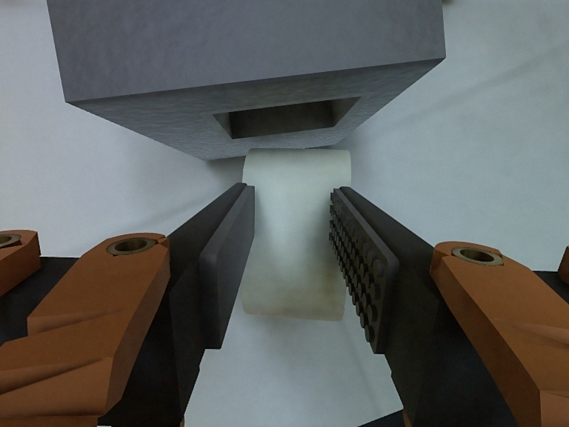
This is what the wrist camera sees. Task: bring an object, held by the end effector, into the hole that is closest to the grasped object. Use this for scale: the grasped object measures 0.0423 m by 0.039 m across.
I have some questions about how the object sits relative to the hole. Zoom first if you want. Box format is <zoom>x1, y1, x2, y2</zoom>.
<zoom>110, 50, 430, 370</zoom>
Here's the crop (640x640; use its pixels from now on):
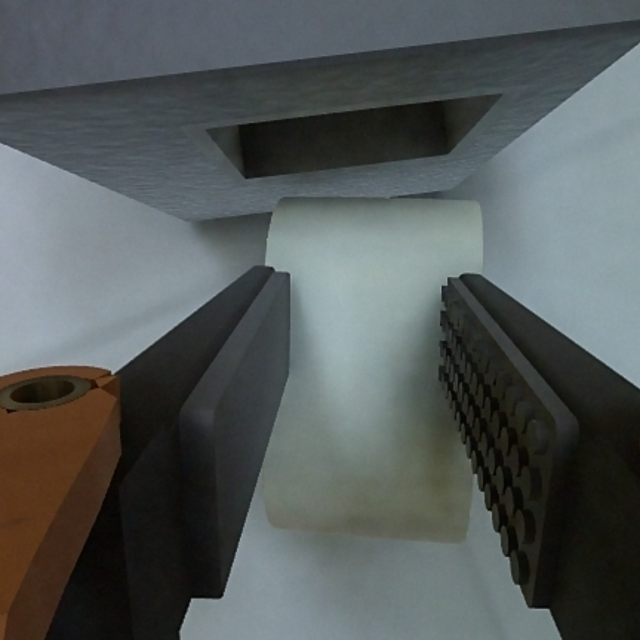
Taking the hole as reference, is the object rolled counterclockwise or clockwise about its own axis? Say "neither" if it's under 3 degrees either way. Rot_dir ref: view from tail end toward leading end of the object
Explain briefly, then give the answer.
Across its leading end, its midline runs from [286, 197] to [476, 200]
Matched to the hole, that would run from [284, 195] to [474, 201]
So it's rolled about 8° counterclockwise
Answer: Counterclockwise
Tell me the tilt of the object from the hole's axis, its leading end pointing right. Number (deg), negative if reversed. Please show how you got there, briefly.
Leading end at [379, 198]
50 mm back along its center line: [373, 420]
If it were straight, that would be at [406, 418]
The difference has a component of 33.1 px left
At about 4.37 px/mm, that's 33.1 / 4.37 = 7.6 mm
Its tail end leans asin(7.6 / 50) = 9° that way, so its leading end points right
Answer: 9
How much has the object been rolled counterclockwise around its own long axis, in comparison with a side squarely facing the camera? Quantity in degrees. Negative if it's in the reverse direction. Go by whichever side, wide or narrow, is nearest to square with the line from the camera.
3
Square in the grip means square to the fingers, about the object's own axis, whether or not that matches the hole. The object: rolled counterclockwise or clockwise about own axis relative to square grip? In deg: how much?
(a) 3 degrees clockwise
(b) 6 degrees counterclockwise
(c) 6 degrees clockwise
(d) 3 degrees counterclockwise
b
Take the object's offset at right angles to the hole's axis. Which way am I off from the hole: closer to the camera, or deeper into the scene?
Deeper into the scene.
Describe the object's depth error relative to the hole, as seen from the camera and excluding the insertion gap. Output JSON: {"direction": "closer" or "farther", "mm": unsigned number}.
{"direction": "farther", "mm": 25.0}
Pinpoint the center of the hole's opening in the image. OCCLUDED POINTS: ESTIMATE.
[350, 144]
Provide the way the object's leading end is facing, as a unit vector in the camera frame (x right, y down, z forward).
[0.03, -1.00, -0.09]
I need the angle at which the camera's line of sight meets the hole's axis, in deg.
77
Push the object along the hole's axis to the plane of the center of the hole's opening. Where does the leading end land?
[376, 167]
